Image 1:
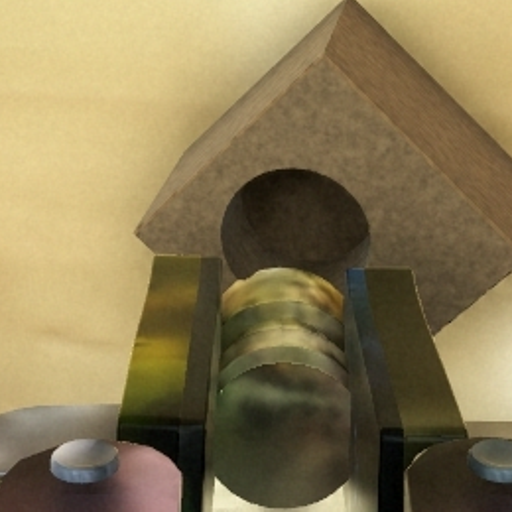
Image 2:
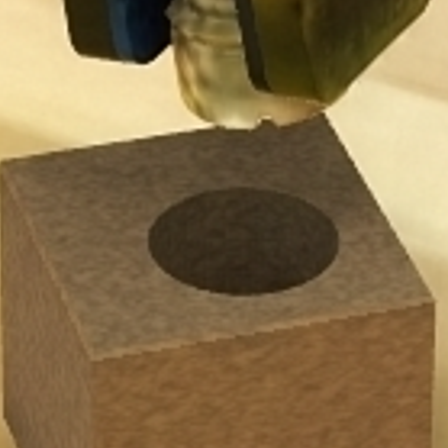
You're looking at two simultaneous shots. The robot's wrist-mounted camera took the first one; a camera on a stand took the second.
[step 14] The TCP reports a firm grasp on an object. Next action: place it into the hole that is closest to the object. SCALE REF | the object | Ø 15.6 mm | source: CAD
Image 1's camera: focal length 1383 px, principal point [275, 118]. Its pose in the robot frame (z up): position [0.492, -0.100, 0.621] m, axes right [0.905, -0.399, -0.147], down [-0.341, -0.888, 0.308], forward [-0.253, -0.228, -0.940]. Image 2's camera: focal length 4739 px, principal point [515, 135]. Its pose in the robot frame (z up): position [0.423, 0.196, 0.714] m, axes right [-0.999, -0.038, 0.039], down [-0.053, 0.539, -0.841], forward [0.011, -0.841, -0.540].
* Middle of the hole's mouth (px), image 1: [295, 239]
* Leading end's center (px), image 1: [281, 331]
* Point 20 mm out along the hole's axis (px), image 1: [267, 319]
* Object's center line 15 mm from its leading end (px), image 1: [284, 400]
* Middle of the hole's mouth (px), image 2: [243, 240]
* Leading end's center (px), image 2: [270, 93]
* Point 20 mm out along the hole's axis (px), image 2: [245, 46]
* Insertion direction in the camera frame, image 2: [-0.04, 0.84, 0.54]
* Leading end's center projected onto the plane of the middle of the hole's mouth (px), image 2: [268, 212]
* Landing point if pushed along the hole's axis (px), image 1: [297, 281]

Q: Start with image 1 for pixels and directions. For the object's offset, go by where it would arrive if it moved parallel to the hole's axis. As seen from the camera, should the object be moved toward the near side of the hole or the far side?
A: near

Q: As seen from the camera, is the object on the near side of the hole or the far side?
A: far

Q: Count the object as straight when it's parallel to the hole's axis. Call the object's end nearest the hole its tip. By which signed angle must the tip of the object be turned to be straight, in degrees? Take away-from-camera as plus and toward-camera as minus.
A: -4°

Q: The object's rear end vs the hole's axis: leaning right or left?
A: Right

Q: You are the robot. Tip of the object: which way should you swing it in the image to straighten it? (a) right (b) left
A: a
